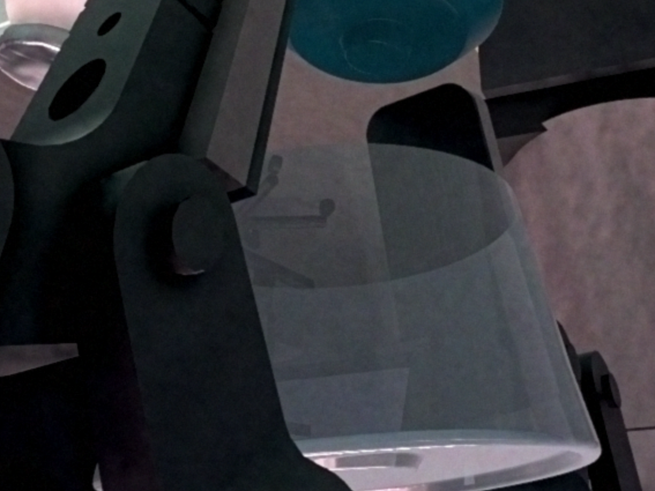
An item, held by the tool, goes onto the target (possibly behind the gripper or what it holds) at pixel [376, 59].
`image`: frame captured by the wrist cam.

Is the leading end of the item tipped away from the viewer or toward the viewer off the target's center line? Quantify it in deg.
1° away
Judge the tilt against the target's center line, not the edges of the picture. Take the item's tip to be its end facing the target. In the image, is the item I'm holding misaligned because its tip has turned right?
No
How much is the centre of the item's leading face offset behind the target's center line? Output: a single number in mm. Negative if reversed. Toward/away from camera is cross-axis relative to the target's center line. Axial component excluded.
-2.7
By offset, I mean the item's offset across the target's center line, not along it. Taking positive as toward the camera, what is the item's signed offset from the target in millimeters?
+2.7 mm
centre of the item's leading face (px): (335, 229)
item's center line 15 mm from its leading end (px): (338, 362)
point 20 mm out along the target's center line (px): (371, 179)
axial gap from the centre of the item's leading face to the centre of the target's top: 27.9 mm
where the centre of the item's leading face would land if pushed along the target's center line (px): (349, 49)
